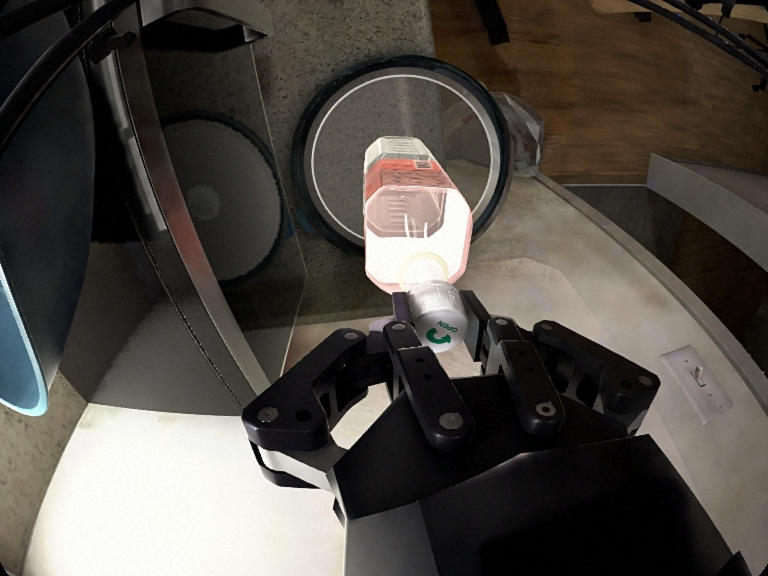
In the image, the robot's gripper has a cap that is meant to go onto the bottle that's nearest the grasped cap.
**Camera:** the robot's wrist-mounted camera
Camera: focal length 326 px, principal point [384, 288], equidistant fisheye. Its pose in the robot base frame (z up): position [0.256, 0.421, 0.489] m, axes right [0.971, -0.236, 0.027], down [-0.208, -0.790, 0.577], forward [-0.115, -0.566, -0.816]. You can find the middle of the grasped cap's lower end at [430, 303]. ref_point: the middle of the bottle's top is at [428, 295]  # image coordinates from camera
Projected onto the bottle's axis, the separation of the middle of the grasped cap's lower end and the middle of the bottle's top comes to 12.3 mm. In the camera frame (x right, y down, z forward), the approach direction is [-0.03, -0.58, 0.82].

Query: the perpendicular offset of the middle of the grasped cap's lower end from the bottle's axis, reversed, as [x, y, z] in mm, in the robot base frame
[0.0, -4.0, 0.0]
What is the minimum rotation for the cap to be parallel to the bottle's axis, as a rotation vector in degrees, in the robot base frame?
[0, -1, 0]
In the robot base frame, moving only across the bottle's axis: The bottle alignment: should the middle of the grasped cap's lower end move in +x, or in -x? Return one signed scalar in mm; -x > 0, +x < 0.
0.0
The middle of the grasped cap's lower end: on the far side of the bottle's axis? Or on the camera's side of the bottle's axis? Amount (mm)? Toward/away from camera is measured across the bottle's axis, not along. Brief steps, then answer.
Leading end at [430, 303], bottle at [428, 295]
Gap along the axis ≈ 12.3 mm
Pushed straight on, it lands at [427, 289]
Its miss has a component of 5.6 px towards the camera
Scale that way ≈ 1.4 px/mm
Offset = 5.6 / 1.4 = 4.0 mm
Answer: camera's side, 4.0 mm
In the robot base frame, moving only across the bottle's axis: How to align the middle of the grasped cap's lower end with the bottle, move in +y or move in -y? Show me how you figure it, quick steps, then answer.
Move right ≈ -0.1 mm, along [1.00, 0.02, 0.00]
Move away from the camera ≈ 4.0 mm, along [0.02, -1.00, 0.00]
y: -0.1 × 0.02 + 4.0 × -1.0 = -4.0 mm
Answer: -y
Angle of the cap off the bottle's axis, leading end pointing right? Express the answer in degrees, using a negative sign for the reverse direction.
-1
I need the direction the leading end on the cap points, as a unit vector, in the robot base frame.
[-0.01, 0.00, -1.00]
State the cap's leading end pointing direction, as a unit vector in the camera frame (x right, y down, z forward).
[-0.04, -0.57, 0.82]
